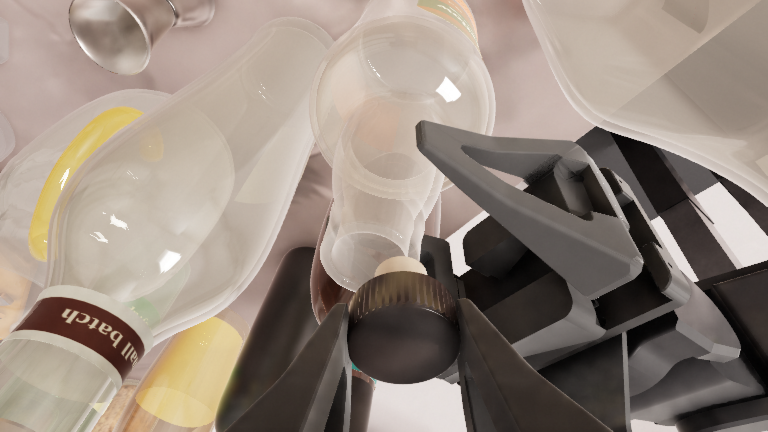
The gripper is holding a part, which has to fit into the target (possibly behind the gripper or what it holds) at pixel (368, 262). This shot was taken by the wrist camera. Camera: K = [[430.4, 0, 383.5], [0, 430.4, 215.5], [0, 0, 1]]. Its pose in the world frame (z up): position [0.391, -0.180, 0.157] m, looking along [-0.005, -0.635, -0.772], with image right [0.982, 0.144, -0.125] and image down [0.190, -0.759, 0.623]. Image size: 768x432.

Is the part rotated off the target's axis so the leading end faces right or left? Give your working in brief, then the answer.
Leading end at [400, 275]
20 mm back along its center line: [402, 325]
If it were straight, that would be at [393, 332]
The difference has a component of 8.0 px right
At about 3.93 px/mm, that's 8.0 / 3.93 = 2.0 mm
Its rear end leans asin(2.0 / 20) = 6° that way, so its leading end points left
=> Left
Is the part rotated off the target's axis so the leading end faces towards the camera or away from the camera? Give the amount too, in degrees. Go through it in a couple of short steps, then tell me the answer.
If it were straight, the part would be seen about 47° from end-on
It's seen about 39° from end-on
Its rear end leans 47 - 39 = 8° towards the camera, so its leading end points away from the camera
=> Away, 8°
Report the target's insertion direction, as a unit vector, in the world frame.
[0.00, 0.00, -1.00]
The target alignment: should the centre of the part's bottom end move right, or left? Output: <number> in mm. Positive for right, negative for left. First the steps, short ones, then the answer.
Leading end at [400, 275], target at [368, 262]
Gap along the axis ≈ 2.7 mm
Pushed straight in, it lands at [401, 268]
Its miss has a component of 33.8 px right
Scale that way ≈ 3.36 px/mm
Offset = 33.8 / 3.36 = 10.1 mm
=> -10.1
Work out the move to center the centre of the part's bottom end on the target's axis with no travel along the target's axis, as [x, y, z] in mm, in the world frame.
[-10.1, -0.2, 0.0]
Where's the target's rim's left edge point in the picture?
[330, 256]
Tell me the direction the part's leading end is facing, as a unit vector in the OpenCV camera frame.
[0.01, -0.52, 0.85]
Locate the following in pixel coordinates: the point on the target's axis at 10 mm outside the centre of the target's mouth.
[362, 287]
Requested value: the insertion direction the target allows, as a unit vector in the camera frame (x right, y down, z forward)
[0.12, -0.62, 0.77]
